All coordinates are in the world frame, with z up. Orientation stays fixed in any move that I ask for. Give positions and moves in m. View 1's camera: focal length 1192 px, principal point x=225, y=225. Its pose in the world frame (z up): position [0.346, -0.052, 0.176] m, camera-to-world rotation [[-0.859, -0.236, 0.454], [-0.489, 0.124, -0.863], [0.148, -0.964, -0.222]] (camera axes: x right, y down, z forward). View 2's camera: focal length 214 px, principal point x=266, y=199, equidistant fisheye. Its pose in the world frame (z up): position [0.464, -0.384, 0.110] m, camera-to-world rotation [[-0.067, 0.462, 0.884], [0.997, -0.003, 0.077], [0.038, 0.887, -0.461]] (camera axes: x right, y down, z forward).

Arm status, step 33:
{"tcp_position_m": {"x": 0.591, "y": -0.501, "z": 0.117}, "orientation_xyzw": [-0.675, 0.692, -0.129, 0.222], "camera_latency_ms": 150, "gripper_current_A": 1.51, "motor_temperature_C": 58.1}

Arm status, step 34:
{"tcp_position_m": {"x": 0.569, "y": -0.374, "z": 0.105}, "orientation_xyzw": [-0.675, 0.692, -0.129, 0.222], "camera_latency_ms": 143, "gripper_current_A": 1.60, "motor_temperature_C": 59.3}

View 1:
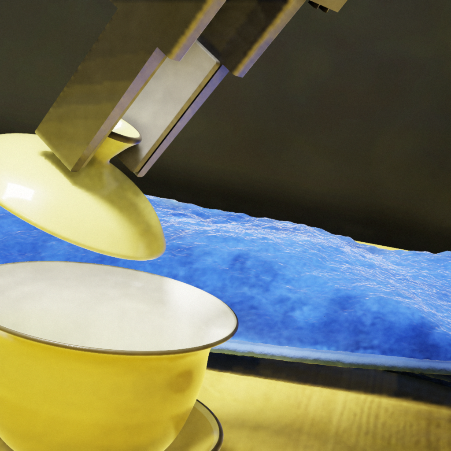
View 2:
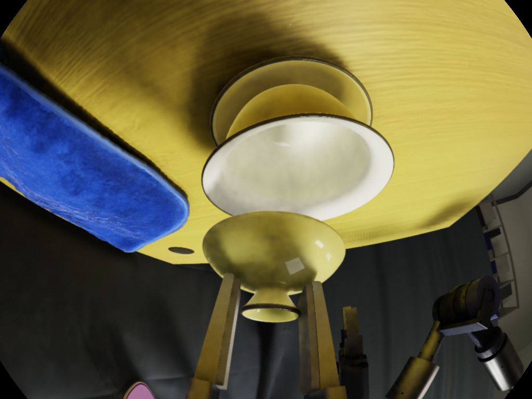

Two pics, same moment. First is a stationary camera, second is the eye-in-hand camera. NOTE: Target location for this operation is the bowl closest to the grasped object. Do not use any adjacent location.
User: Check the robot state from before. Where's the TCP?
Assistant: {"x": 0.569, "y": -0.374, "z": 0.105}
